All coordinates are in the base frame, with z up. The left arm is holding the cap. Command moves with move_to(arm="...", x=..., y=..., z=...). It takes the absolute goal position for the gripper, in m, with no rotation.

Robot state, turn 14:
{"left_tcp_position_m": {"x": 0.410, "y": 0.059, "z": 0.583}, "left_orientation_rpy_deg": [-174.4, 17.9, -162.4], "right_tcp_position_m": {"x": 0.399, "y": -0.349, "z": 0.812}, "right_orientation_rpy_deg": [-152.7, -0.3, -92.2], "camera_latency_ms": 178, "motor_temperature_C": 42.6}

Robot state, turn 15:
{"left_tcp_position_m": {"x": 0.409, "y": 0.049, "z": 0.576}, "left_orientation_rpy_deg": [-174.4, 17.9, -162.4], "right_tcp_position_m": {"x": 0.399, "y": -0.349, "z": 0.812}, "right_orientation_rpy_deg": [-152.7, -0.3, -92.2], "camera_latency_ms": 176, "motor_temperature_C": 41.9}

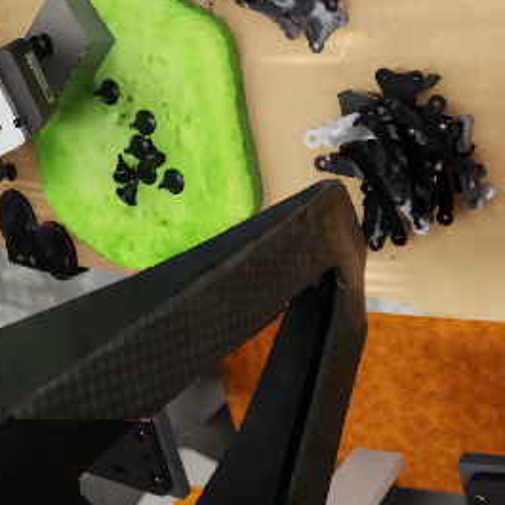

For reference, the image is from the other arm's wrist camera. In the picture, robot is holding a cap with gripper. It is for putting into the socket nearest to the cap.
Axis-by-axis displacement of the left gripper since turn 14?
{"x": -0.001, "y": -0.010, "z": -0.007}

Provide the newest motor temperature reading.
41.9 C
